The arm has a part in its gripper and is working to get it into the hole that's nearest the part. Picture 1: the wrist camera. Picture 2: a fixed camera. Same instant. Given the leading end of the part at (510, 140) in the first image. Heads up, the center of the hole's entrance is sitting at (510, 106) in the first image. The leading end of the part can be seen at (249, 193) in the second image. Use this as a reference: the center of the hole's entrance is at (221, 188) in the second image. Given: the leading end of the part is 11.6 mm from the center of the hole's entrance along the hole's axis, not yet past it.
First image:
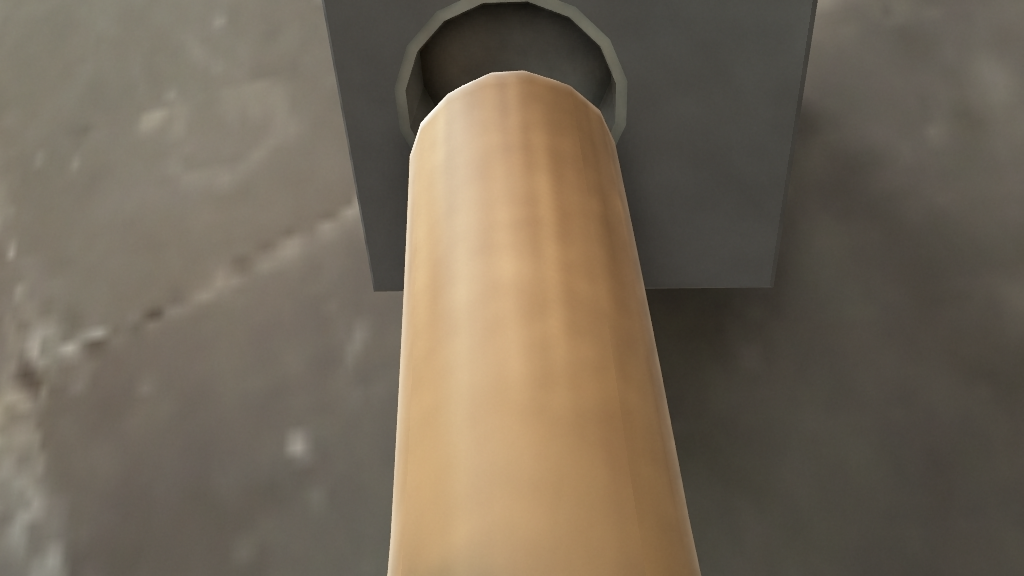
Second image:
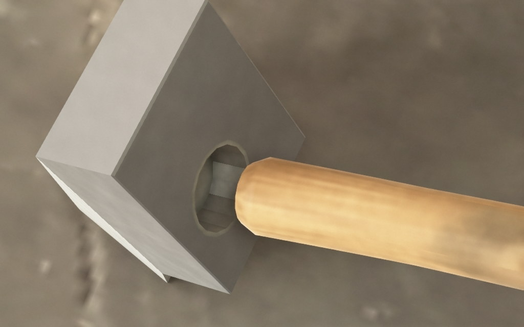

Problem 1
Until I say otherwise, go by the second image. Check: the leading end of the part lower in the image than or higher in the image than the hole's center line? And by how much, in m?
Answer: 0.0005 m higher
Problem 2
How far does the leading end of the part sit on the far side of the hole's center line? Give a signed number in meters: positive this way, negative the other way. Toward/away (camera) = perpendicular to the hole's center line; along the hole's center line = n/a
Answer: +0.0001
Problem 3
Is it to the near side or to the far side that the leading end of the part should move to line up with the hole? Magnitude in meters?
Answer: 0.0001 m to the near side
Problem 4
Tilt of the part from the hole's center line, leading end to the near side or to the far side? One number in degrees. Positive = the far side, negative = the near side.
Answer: -7
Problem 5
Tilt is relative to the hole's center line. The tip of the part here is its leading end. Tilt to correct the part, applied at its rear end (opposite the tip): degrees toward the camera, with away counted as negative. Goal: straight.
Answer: 7°
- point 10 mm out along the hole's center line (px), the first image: (507, 136)
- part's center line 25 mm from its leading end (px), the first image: (524, 251)
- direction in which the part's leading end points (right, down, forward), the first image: [-0.07, -0.66, 0.75]
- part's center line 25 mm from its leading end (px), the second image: (314, 204)
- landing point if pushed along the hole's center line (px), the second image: (222, 187)
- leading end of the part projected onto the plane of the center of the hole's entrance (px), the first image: (514, 105)
